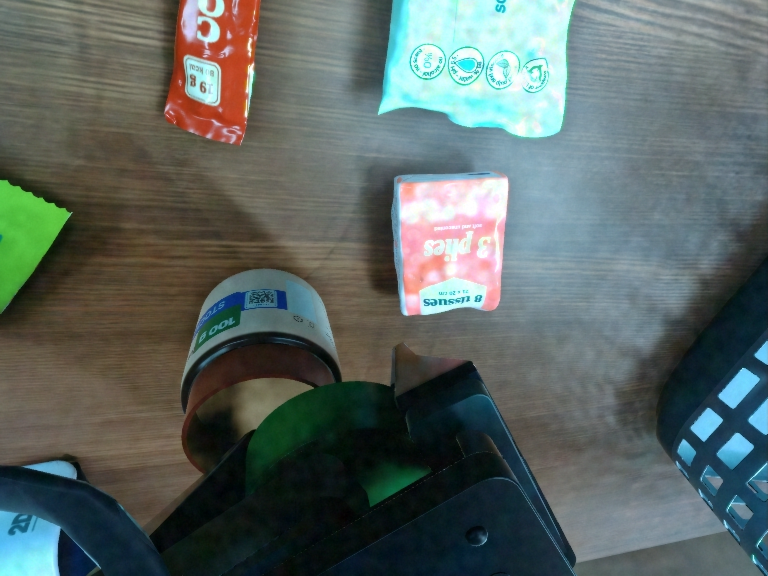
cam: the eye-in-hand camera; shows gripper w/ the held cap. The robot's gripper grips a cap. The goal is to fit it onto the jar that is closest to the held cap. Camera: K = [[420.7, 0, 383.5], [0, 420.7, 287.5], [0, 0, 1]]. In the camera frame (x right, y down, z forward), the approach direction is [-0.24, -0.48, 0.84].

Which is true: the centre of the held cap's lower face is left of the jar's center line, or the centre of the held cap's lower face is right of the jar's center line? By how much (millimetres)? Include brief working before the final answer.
Leading end at (340, 450), jar at (265, 434)
Gap along the axis ≈ 12.9 mm
Pushed straight on, it lands at (335, 424)
Its miss has a component of 70.6 px right
Scale that way ≈ 2.63 px/mm
Offset = 70.6 / 2.63 = 26.8 mm
Final answer: right, 26.8 mm
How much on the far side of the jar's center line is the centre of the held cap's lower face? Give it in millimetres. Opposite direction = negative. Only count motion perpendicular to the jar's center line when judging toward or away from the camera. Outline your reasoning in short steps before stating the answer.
Leading end at (340, 450), jar at (265, 434)
Gap along the axis ≈ 12.9 mm
Pushed straight on, it lands at (335, 424)
Its miss has a component of 1.8 px away from the camera
Scale that way ≈ 1.83 px/mm
Offset = 1.8 / 1.83 = 1.0 mm
Final answer: 1.0
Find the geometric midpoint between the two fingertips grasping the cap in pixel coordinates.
(332, 404)
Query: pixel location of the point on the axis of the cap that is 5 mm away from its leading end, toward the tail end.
(342, 461)
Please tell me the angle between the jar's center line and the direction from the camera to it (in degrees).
47°
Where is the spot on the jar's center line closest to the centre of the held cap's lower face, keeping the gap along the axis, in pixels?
(266, 462)
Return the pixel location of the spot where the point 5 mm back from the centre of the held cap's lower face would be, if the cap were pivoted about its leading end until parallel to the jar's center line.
(342, 461)
